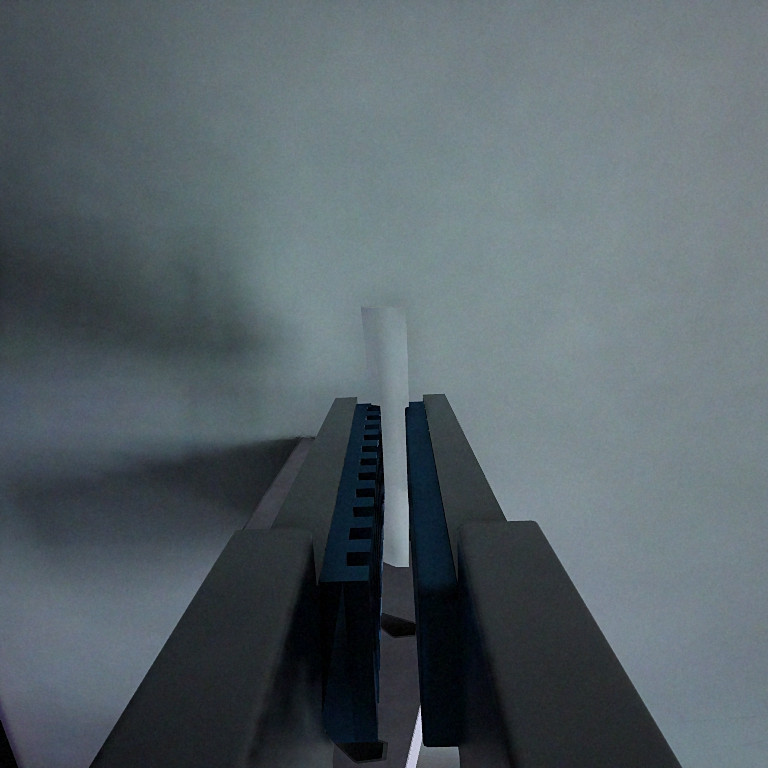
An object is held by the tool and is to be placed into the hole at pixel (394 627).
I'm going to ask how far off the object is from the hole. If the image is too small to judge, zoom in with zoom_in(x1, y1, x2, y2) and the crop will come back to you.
zoom_in(250, 350, 560, 660)
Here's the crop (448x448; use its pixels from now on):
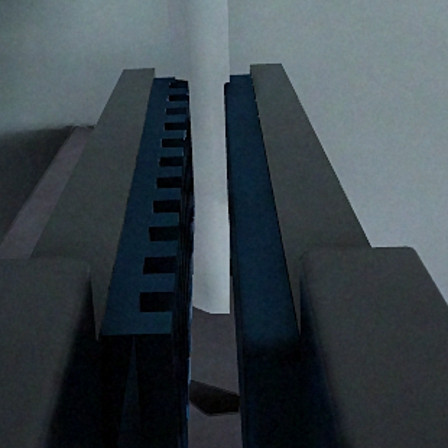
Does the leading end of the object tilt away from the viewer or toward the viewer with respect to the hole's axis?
toward
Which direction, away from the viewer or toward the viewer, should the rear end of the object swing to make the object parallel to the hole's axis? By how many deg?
toward, 10.3°
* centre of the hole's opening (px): (209, 400)
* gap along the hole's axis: 7.7 mm
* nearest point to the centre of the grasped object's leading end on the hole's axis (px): (211, 364)
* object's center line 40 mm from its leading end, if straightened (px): (224, 51)
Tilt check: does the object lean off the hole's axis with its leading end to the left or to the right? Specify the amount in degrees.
right, 4.8°
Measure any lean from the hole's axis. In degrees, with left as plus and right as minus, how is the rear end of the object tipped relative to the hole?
+4.8°
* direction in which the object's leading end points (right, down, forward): [0.05, 0.90, 0.43]
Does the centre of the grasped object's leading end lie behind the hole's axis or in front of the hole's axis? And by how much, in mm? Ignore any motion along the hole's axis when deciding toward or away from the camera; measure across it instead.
behind, 7.6 mm
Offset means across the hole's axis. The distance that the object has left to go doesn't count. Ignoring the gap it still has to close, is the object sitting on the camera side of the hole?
No
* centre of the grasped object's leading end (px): (210, 309)
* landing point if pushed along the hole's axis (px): (208, 345)
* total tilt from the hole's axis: 11.3°
